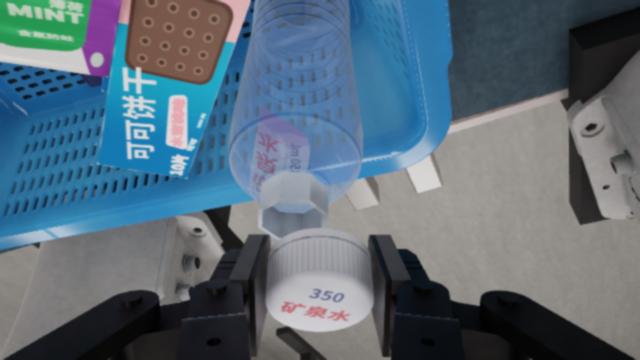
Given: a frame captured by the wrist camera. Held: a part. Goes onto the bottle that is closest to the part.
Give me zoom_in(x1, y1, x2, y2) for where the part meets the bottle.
zoom_in(200, 90, 420, 310)
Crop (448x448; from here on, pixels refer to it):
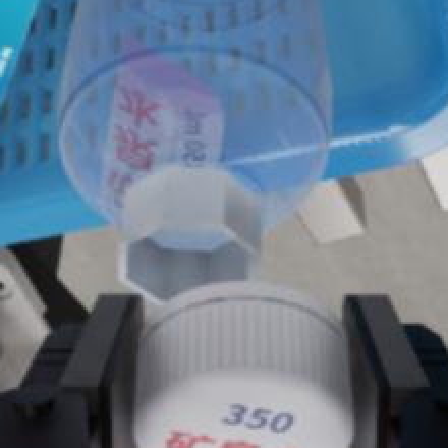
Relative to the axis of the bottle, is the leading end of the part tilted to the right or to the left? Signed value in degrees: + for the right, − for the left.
0
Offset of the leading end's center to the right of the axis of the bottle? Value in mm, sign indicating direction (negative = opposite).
9.4
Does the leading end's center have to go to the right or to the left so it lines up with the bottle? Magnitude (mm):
left, 9.4 mm
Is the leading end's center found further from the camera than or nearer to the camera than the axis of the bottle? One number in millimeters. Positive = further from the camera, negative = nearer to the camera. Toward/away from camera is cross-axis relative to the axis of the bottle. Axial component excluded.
-11.3
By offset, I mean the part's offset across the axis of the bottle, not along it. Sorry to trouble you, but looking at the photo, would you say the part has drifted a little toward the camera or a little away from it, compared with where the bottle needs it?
toward
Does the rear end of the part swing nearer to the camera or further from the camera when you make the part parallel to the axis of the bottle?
further
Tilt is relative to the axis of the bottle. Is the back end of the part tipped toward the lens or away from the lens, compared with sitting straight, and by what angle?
Toward the lens, 3°
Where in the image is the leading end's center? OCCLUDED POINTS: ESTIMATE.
(243, 346)
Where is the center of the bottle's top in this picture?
(189, 267)
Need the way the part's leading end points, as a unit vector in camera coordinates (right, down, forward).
[-0.01, -0.70, 0.72]
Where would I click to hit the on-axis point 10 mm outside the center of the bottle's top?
(187, 312)
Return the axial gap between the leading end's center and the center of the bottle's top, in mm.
24.2 mm
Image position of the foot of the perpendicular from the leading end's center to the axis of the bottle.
(184, 382)
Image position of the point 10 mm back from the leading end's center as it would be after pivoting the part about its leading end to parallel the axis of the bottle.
(243, 402)
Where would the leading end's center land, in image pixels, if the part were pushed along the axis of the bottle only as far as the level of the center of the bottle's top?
(242, 228)
